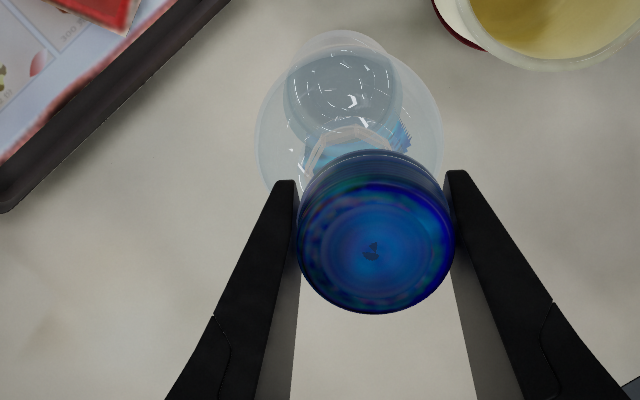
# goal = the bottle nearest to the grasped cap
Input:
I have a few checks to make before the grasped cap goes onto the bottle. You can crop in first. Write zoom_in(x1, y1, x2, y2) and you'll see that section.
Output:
zoom_in(230, 50, 500, 320)
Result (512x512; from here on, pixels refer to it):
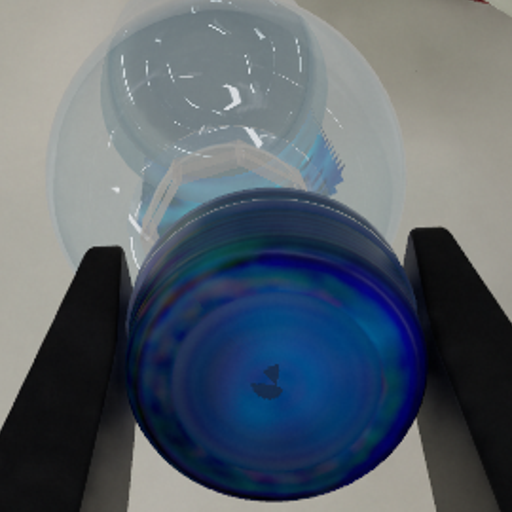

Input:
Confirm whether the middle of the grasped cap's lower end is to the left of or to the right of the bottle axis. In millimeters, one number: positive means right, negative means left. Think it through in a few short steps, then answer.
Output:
Leading end at (268, 315), bottle at (232, 247)
Gap along the axis ≈ 34.3 mm
Pushed straight on, it lands at (252, 229)
Its miss has a component of 22.2 px right
Scale that way ≈ 6.76 px/mm
Offset = 22.2 / 6.76 = 3.3 mm
So: 3.3

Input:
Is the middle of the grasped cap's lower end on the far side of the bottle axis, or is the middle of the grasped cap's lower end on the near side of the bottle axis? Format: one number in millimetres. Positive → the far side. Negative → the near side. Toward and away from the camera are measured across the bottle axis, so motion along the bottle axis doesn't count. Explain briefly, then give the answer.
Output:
Leading end at (268, 315), bottle at (232, 247)
Gap along the axis ≈ 34.3 mm
Pushed straight on, it lands at (252, 229)
Its miss has a component of 13.8 px to the near side
Scale that way ≈ 6.43 px/mm
Offset = 13.8 / 6.43 = 2.1 mm
So: -2.1

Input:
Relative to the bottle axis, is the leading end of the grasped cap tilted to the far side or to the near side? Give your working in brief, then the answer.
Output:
If it were straight, the grasped cap would be seen about 22° from end-on
It's seen about 28° from end-on
Its rear end leans 28 - 22 = 6° to the far side, so its leading end points to the near side
So: Near side

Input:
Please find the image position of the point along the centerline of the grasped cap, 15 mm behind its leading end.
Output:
(275, 382)

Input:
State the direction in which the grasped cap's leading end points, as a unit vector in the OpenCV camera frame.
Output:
[0.04, -0.44, 0.90]

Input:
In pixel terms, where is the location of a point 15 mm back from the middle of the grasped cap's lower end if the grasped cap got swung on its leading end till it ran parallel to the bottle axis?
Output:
(279, 369)
